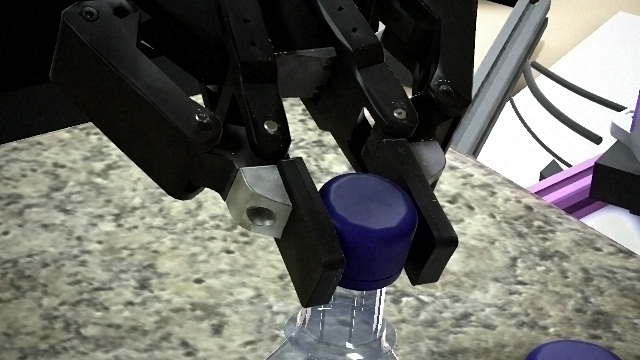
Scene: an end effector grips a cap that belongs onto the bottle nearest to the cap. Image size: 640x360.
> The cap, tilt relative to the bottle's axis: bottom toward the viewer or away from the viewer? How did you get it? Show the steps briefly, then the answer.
If it were straight, the cap would be seen about 61° from end-on
It's seen about 48° from end-on
Its top leans 61 - 48 = 13° toward the viewer, so its bottom points away from the viewer
Final answer: away

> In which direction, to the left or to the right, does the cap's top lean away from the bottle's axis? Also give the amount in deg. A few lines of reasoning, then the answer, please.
Bottom at (353, 255)
20 mm back along its center line: (368, 203)
If it were straight, that would be at (359, 192)
The difference has a component of 10.2 px to the right
At about 3.6 px/mm, that's 10.2 / 3.6 = 2.8 mm
Its top leans asin(2.8 / 20) = 8° that way, so its bottom points to the left
Final answer: 8 degrees right

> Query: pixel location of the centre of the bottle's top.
(346, 275)

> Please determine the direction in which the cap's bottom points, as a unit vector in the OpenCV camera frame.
[-0.21, 0.74, 0.64]

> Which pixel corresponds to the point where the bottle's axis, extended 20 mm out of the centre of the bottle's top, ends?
(353, 214)

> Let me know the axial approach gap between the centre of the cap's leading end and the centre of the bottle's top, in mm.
6.2

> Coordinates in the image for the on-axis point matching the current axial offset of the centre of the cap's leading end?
(348, 256)

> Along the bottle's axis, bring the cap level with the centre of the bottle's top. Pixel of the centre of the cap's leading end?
(351, 274)
